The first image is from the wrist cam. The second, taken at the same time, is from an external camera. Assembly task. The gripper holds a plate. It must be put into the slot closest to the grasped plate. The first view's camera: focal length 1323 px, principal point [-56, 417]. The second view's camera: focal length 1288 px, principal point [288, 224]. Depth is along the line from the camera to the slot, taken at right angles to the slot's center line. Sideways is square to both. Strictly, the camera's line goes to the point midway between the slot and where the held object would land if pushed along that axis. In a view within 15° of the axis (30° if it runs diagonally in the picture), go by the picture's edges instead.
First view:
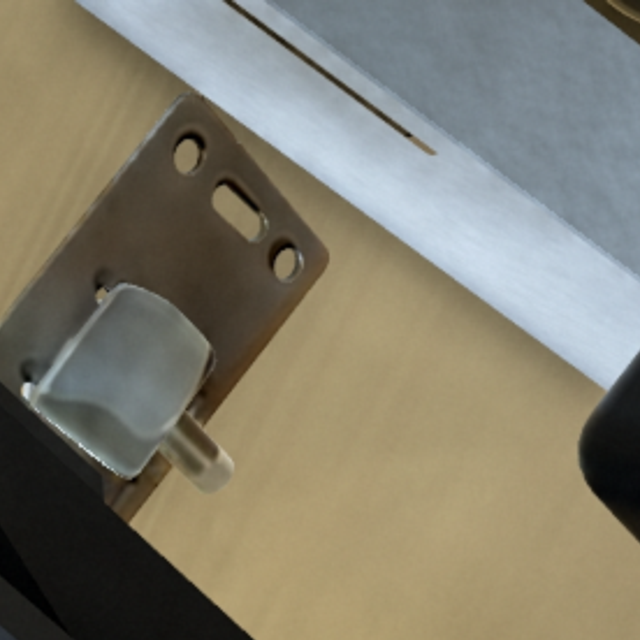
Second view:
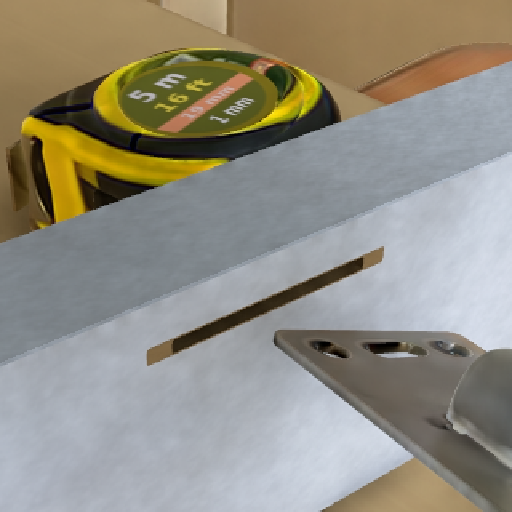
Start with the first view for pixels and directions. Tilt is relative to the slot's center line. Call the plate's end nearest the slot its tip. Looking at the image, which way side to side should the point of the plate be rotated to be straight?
Left
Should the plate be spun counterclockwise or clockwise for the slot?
Counterclockwise
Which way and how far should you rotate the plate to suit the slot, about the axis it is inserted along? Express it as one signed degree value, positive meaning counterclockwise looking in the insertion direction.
+21°
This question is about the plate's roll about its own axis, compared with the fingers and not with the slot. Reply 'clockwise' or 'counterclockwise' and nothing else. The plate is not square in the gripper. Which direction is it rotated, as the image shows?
clockwise
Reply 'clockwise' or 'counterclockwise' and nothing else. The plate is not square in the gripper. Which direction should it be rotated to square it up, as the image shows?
counterclockwise
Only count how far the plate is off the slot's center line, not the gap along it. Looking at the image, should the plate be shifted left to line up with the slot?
Yes
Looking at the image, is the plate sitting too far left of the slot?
No
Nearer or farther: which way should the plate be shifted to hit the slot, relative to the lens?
Farther
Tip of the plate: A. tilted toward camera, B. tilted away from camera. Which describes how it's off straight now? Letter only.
B
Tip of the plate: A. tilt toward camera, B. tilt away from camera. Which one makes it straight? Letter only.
A
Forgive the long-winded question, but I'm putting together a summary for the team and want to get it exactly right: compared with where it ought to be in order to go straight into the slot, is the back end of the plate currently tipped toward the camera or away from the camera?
Toward
